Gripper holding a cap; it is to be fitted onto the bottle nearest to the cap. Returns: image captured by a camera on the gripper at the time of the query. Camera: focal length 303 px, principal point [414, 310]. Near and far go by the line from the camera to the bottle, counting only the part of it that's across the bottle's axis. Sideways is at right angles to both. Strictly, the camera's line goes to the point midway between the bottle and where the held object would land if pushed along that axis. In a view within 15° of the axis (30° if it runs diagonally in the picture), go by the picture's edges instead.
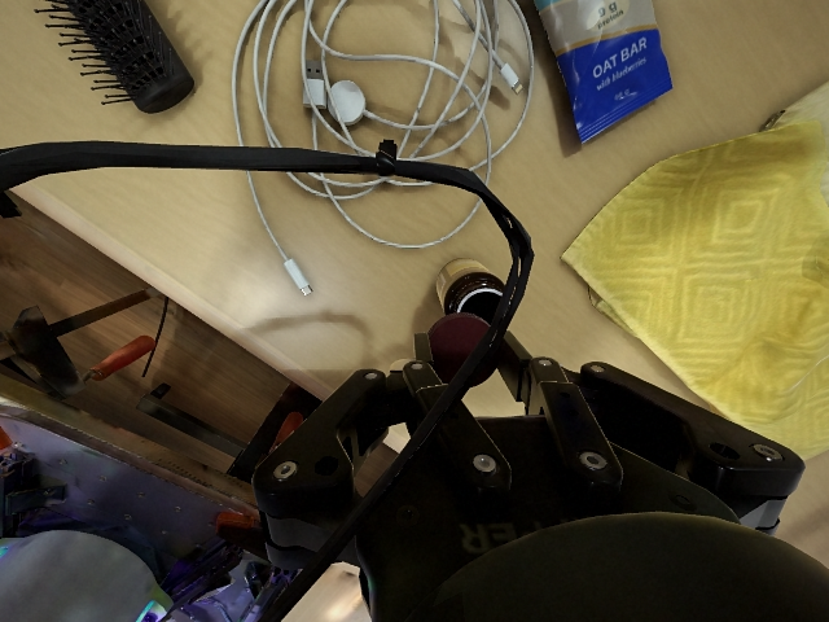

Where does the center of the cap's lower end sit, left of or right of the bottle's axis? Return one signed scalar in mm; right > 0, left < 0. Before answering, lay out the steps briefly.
Leading end at [460, 347], bottle at [484, 315]
Gap along the axis ≈ 24.9 mm
Pushed straight on, it lands at [454, 330]
Its miss has a component of 33.8 px left
Scale that way ≈ 1.58 px/mm
Offset = 33.8 / 1.58 = 21.4 mm
Answer: -21.4
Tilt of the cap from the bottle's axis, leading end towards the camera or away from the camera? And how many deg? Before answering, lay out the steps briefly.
If it were straight, the cap would be seen about 28° from end-on
It's seen about 22° from end-on
Its back end leans 28 - 22 = 6° towards the camera, so its leading end points away from the camera
Answer: Away, 6°
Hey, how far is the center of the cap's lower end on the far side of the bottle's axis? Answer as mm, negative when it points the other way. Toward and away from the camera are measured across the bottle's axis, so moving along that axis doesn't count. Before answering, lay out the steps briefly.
Leading end at [460, 347], bottle at [484, 315]
Gap along the axis ≈ 24.9 mm
Pushed straight on, it lands at [454, 330]
Its miss has a component of 0.2 px away from the camera
Scale that way ≈ 1.44 px/mm
Offset = 0.2 / 1.44 = 0.1 mm
Answer: 0.1
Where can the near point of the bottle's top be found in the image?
[472, 291]
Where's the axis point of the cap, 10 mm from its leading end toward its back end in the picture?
[463, 353]
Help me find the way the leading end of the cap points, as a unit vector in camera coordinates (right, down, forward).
[-0.03, -0.21, 0.98]
